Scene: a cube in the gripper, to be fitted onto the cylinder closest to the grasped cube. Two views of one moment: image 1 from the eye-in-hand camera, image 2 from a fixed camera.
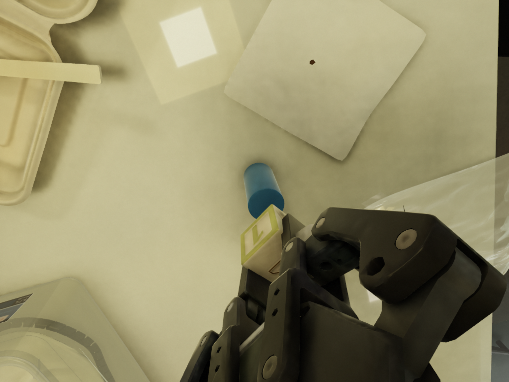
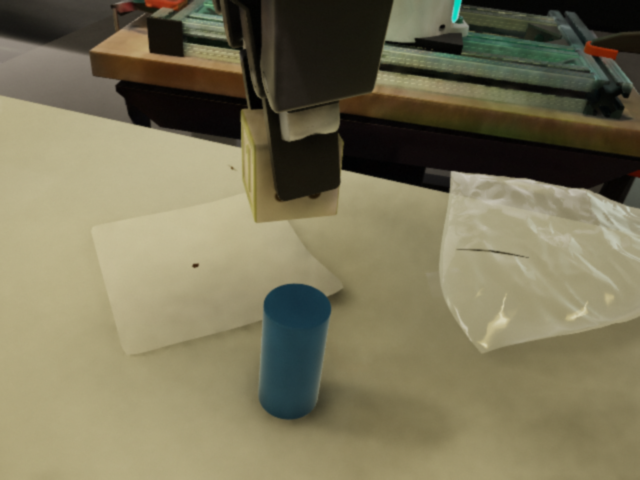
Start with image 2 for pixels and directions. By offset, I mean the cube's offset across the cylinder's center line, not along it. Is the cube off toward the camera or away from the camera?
away from the camera
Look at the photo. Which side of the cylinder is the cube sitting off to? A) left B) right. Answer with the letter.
A
